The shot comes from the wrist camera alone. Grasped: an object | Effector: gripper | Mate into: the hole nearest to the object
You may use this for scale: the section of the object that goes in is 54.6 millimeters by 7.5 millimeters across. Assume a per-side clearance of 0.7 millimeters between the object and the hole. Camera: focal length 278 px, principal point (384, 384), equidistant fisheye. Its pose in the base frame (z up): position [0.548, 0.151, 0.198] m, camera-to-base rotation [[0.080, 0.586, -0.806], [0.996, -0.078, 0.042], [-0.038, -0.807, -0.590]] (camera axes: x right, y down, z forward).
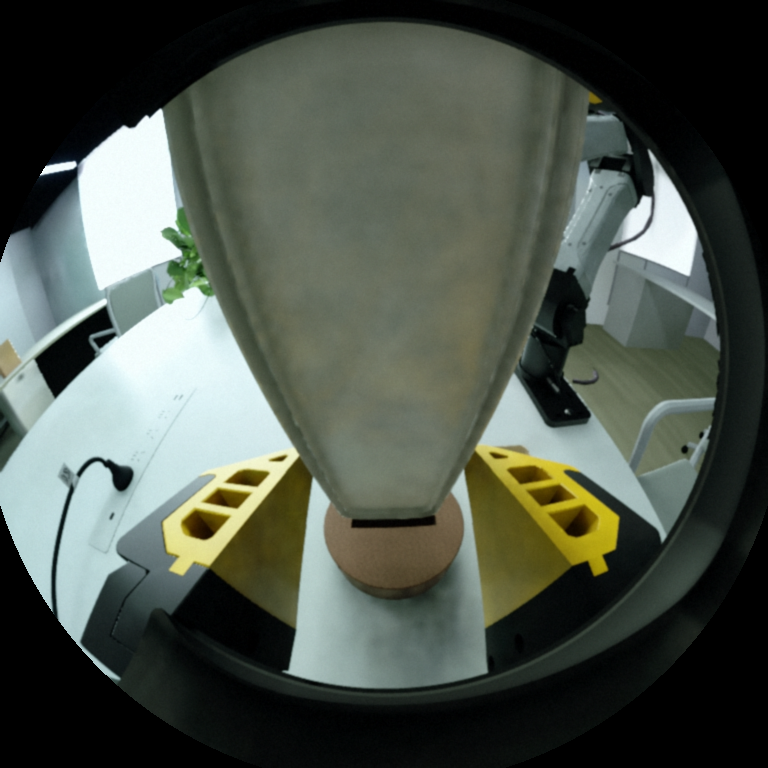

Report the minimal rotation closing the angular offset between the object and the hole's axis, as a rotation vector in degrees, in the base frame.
[0, -14, 0]
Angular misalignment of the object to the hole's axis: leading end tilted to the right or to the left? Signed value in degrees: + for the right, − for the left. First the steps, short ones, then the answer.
Leading end at (389, 513)
50 mm back along its center line: (388, 487)
If it were straight, that would be at (386, 463)
The difference has a component of 1.1 px to the right
At about 2.27 px/mm, that's 1.1 / 2.27 = 0.5 mm
Its back end leans asin(0.5 / 50) = 1° that way, so its leading end points to the left
Answer: -1
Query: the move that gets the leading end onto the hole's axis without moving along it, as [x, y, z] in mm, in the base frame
[-3.7, 2.8, 0.0]
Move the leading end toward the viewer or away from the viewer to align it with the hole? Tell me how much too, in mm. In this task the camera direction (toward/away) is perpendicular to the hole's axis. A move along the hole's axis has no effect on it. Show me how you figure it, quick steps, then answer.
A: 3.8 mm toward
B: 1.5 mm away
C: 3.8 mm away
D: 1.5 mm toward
Leading end at (389, 513), hole at (393, 521)
Gap along the axis ≈ 20.2 mm
Pushed straight in, it lands at (390, 527)
Its miss has a component of 5.1 px toward the viewer
Scale that way ≈ 1.33 px/mm
Offset = 5.1 / 1.33 = 3.8 mm
Answer: C
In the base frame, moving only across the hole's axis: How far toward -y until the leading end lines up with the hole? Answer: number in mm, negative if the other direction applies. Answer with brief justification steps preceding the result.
Move to the right ≈ 2.5 mm, along [0.06, 1.00, 0.00]
Move away from the viewer ≈ 3.9 mm, along [-1.00, 0.06, 0.00]
y: 2.5 × 1.0 + 3.9 × 0.06 = 2.7 mm
Answer: -2.7
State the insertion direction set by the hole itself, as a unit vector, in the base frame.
[0.00, 0.00, -1.00]
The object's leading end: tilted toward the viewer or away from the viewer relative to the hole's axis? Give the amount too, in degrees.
14° away
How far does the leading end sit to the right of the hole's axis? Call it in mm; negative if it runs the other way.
-2.5
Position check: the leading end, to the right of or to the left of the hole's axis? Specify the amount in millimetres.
2.5 mm left
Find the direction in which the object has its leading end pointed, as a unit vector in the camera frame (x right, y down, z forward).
[0.02, 0.64, 0.76]
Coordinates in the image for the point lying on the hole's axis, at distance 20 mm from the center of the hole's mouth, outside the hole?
(393, 507)
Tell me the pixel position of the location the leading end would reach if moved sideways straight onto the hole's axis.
(393, 507)
